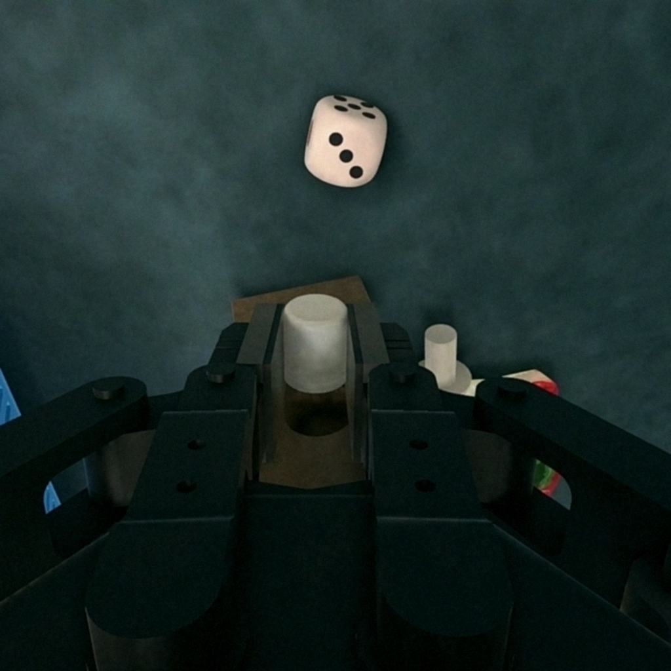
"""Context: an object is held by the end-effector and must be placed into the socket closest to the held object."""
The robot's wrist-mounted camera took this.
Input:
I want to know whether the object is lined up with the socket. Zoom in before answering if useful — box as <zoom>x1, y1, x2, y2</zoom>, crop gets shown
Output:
<zoom>240, 280, 420, 460</zoom>
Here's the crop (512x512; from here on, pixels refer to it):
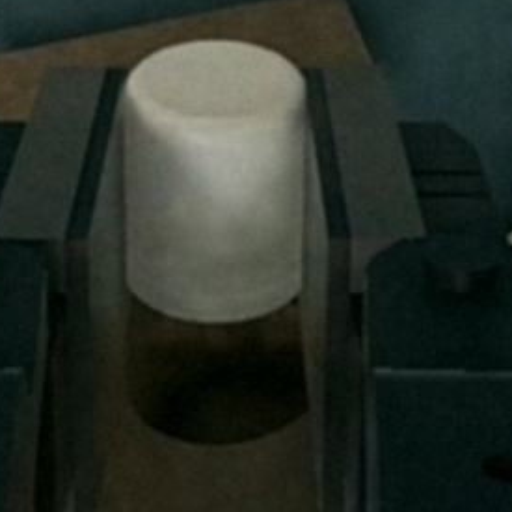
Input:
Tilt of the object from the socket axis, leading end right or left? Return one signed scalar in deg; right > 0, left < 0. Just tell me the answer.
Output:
-7.5
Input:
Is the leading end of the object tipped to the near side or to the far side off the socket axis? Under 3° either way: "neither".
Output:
near side
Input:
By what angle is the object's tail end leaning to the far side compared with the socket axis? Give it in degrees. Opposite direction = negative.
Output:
4.8
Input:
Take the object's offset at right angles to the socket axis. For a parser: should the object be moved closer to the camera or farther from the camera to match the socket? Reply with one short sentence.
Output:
It should be moved closer to the camera.
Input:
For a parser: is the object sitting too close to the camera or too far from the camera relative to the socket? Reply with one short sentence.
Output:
It is too far from the camera.
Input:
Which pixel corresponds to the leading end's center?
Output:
(215, 265)
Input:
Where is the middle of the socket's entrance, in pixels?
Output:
(226, 365)
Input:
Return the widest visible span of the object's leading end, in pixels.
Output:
187 px
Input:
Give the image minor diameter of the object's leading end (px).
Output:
112 px
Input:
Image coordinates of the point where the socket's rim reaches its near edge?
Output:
(239, 443)
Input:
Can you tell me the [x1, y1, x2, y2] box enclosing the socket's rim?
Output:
[122, 293, 331, 444]
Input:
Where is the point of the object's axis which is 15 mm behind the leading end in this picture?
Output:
(215, 118)
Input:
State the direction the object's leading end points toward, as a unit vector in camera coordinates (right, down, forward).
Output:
[-0.02, 0.83, 0.55]
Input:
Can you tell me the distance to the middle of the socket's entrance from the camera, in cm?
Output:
15.8 cm
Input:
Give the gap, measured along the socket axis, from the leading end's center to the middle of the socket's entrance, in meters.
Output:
0.006 m
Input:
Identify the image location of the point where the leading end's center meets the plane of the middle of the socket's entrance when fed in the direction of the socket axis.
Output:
(223, 312)
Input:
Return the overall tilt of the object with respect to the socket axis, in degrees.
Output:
8.9°
